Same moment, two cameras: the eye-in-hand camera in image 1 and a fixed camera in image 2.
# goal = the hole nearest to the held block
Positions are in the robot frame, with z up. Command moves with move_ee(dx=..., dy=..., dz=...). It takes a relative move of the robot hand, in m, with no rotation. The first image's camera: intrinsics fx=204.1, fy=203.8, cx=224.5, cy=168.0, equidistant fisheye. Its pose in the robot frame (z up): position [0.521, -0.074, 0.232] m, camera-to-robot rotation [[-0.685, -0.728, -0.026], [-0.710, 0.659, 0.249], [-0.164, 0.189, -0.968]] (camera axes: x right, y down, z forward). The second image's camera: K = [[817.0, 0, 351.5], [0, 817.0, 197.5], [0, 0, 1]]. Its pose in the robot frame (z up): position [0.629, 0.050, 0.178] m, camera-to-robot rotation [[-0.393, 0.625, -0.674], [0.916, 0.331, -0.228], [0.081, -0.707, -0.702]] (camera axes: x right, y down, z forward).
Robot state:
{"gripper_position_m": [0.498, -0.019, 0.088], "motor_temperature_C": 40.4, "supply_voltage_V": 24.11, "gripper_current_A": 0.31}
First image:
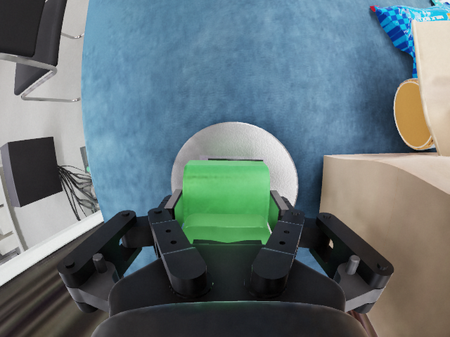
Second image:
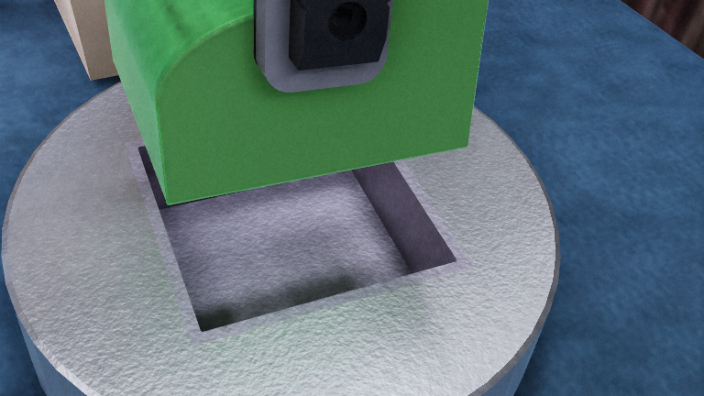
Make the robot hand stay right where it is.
move_ee(dx=0.000, dy=0.000, dz=0.000)
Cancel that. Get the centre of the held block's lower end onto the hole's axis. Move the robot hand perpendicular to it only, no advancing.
move_ee(dx=-0.004, dy=0.002, dz=0.000)
